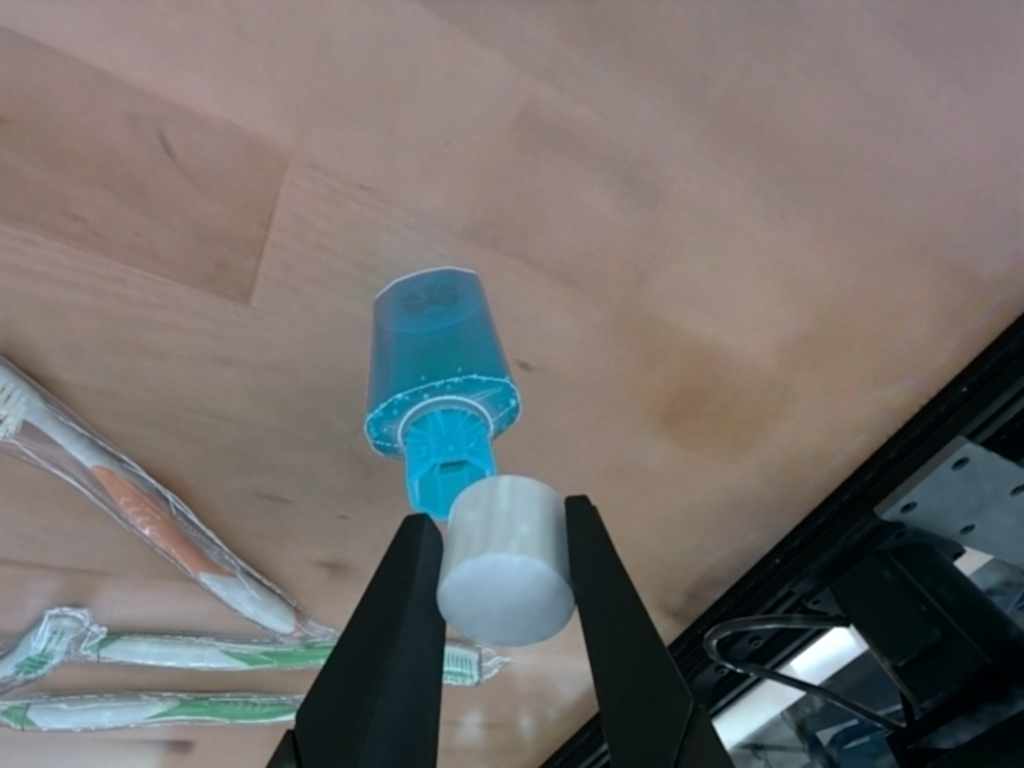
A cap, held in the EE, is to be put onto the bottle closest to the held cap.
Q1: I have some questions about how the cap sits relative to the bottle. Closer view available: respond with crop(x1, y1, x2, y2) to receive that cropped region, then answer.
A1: crop(330, 410, 620, 700)
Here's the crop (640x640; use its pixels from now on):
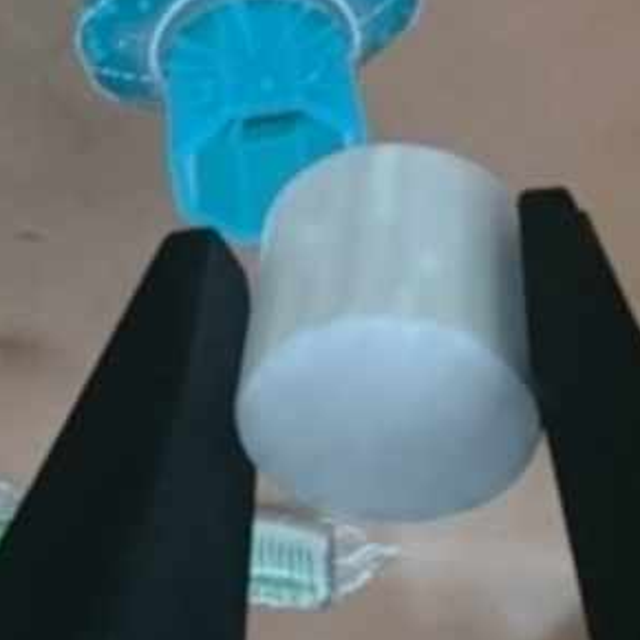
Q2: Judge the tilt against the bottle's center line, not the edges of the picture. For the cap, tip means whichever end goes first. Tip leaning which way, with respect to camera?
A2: Away from the camera.
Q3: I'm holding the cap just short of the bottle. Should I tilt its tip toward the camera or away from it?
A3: Toward the camera.
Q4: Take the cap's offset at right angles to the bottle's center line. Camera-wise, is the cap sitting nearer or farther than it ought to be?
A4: farther
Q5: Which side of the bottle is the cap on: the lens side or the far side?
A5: the far side
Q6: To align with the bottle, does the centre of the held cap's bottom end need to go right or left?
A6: left
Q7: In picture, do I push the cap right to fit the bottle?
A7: No
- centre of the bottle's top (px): (271, 172)
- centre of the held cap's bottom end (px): (399, 247)
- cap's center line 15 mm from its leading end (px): (390, 395)
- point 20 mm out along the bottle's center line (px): (295, 370)
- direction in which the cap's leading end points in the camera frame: [0.04, -0.49, 0.87]
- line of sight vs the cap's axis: 44°
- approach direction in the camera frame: [-0.18, -0.56, 0.81]
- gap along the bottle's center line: 7.3 mm
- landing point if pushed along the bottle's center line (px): (384, 185)
